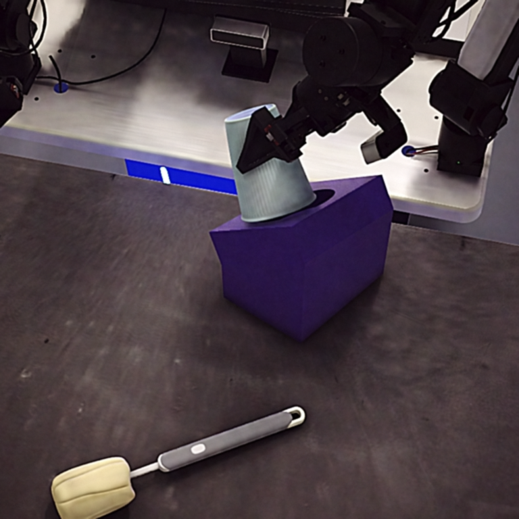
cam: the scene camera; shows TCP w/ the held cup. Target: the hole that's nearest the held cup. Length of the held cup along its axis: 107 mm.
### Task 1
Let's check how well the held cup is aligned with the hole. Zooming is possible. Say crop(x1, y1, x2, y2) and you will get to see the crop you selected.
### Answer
crop(220, 100, 390, 270)
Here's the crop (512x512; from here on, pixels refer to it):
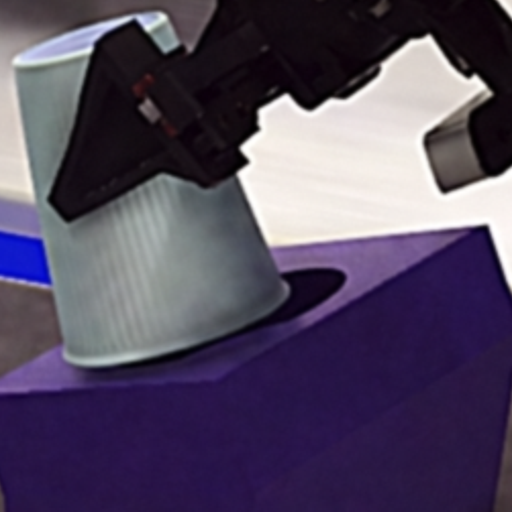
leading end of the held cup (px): (178, 324)
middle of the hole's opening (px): (226, 316)
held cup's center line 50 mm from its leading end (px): (137, 191)
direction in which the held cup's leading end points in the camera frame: [0.29, 0.92, 0.27]
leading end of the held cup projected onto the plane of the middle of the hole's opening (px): (181, 334)
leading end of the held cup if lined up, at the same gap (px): (223, 306)
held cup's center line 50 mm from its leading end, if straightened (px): (130, 193)

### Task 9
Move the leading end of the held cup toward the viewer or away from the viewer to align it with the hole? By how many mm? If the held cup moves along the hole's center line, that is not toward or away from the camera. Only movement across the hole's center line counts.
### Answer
Hard to tell from this view: somewhere between 2.0 mm toward and 13.0 mm away. A closer look or another angle would help.

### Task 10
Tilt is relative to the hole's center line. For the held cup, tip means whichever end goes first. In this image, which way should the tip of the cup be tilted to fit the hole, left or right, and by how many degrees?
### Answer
Right, 3 degrees

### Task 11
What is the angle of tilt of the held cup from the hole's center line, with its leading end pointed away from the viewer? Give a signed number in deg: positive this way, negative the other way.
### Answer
1
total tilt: 3°
